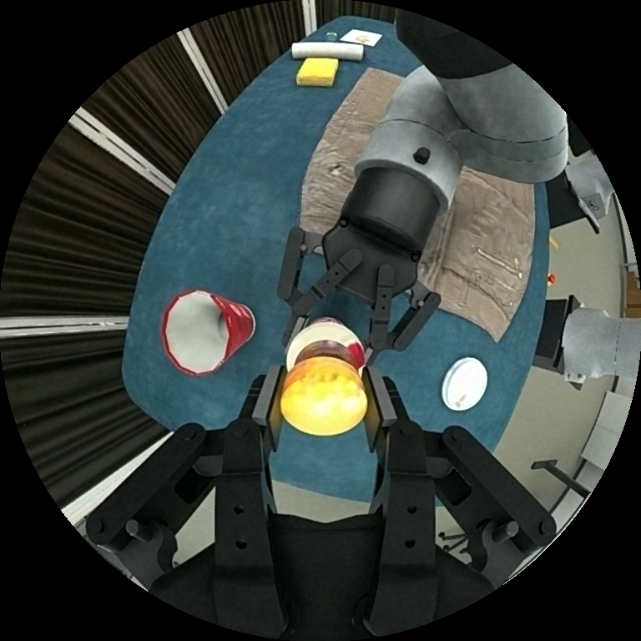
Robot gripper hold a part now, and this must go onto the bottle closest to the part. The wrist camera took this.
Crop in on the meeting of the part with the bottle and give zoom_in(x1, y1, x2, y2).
zoom_in(250, 330, 390, 470)
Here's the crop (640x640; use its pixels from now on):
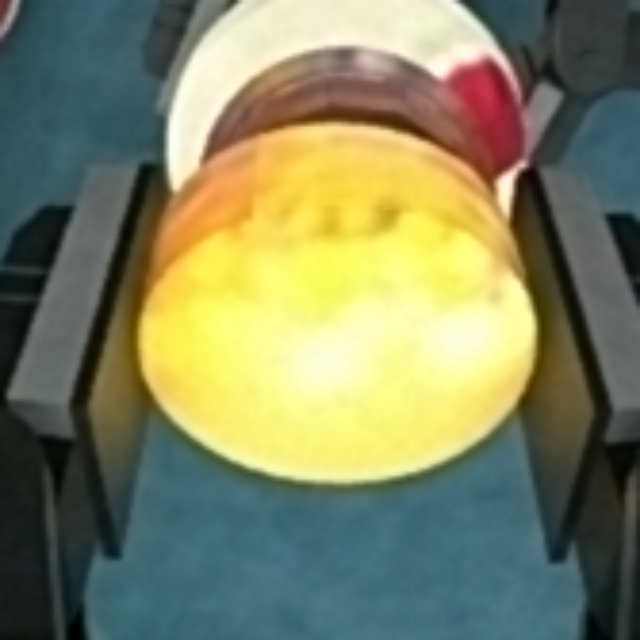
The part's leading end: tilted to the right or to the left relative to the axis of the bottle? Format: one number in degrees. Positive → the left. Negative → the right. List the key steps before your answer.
Leading end at (332, 266)
10 mm back along its center line: (333, 326)
If it were straight, that would be at (331, 299)
The difference has a component of 1.0 px to the right
At about 10.1 px/mm, that's 1.0 / 10.1 = 0.1 mm
Its rear end leans asin(0.1 / 10) = 1° that way, so its leading end points to the left
So: +1
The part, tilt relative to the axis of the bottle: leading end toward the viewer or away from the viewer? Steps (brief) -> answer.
If it were straight, the part would be seen about 20° from end-on
It's seen about 38° from end-on
Its rear end leans 38 - 20 = 18° away from the viewer, so its leading end points toward the viewer
So: toward
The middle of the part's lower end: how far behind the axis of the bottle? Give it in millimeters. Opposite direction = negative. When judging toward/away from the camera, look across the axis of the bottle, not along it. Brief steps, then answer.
Leading end at (332, 266), bottle at (348, 233)
Gap along the axis ≈ 5.6 mm
Pushed straight on, it lands at (332, 249)
Its miss has a component of 16.3 px away from the viewer
Scale that way ≈ 8.26 px/mm
Offset = 16.3 / 8.26 = 2.0 mm
So: +2.0
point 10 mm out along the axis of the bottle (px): (348, 262)
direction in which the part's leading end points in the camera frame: [0.00, -0.35, 0.94]
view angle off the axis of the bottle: 18°
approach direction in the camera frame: [0.02, -0.04, 1.00]
